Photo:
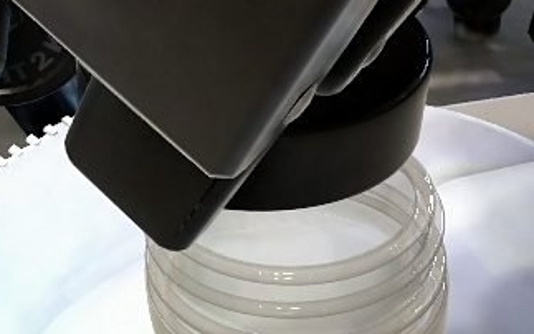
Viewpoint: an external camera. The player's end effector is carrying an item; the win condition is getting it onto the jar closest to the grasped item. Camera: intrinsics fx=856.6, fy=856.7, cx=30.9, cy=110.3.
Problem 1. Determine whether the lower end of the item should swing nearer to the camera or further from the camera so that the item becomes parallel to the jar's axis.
nearer
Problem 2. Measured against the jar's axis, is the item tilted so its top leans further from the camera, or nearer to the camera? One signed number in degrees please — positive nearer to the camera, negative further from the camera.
+2
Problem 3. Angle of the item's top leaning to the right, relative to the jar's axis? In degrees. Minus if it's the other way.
+5
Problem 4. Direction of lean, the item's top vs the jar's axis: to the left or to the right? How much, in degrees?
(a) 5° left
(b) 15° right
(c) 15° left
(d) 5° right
d
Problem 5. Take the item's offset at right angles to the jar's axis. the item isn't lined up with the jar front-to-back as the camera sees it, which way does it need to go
forward, toward the camera
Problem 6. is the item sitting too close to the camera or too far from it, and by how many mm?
too far from the camera, 1.8 mm
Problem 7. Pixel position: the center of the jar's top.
(285, 184)
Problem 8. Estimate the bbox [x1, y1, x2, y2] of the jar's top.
[147, 112, 436, 275]
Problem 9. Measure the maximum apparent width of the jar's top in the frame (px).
289
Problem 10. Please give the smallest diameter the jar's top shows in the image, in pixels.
163
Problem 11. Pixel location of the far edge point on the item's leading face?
(241, 29)
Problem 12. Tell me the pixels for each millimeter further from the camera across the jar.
3.8
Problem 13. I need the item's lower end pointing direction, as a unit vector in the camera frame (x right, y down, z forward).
[0.09, 0.84, 0.54]
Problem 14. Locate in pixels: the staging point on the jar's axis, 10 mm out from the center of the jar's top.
(283, 130)
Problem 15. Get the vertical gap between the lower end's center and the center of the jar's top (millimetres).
13.4
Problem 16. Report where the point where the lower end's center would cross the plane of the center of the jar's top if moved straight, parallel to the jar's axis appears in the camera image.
(246, 178)
